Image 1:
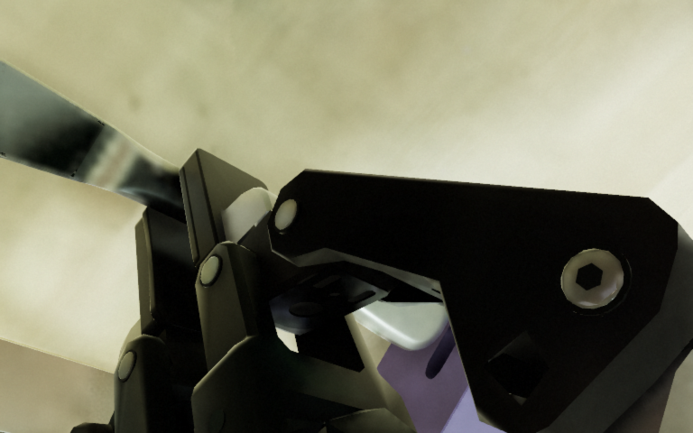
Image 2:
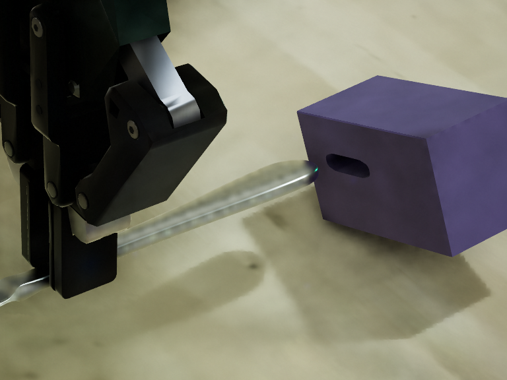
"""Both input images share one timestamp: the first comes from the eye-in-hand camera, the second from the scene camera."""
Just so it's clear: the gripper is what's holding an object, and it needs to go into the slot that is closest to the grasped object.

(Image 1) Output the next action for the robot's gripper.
Swing the object's back end 2° farther from the camera, pivoting on its leading end. Shift the object 6.0 mm down in the image and 4.1 mm farther from the camera. Then guide it straight in.
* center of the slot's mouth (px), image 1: (445, 347)
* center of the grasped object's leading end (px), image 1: (442, 326)
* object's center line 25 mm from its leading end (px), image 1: (395, 303)
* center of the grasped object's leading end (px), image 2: (311, 165)
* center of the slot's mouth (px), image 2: (347, 165)
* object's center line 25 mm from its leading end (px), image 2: (253, 189)
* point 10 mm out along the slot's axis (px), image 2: (325, 176)
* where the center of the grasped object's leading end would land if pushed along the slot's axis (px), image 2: (334, 154)
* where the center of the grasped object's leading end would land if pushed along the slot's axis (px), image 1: (460, 335)

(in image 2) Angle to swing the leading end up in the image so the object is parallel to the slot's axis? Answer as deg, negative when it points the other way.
2

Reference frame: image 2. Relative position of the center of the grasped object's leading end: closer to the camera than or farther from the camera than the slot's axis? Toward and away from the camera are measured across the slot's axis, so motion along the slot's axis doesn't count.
farther

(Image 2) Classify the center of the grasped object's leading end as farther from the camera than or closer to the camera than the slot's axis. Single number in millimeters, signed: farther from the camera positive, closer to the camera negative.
4.7
